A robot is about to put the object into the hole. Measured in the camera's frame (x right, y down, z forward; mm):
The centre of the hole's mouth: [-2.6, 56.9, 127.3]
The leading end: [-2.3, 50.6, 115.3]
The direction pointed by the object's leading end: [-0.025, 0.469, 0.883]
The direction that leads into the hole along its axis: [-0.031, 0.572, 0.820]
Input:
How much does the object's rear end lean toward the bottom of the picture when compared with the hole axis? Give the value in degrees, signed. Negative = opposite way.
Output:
7
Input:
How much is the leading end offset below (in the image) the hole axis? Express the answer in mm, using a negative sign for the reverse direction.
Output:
1.7
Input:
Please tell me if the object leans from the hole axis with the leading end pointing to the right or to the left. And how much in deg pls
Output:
0 degrees
